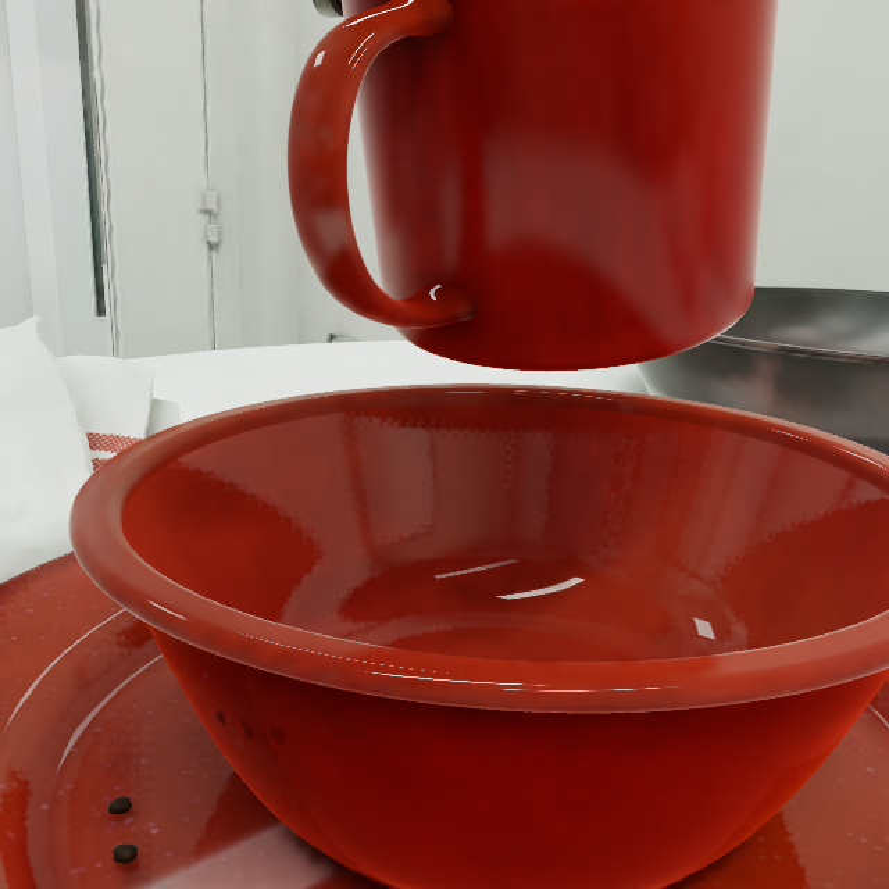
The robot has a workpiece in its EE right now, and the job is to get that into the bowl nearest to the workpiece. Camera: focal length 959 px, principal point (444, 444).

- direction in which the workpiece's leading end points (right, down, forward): [0.09, 0.87, 0.48]
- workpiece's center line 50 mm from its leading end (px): (557, 60)
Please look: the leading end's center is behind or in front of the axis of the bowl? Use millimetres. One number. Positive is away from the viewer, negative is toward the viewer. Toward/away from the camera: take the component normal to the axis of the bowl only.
34
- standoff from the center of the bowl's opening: 31 mm
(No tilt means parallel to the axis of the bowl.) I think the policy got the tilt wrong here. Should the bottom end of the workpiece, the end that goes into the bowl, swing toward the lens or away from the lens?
toward
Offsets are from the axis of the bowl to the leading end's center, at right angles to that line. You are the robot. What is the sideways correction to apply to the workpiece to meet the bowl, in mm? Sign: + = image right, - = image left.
-8 mm
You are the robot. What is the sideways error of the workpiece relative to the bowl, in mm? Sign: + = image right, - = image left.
+8 mm
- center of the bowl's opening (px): (516, 474)
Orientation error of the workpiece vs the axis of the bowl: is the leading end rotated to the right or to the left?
right
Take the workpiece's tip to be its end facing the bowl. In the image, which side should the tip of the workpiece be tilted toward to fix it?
Left
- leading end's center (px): (564, 300)
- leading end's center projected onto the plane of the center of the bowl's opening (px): (556, 432)
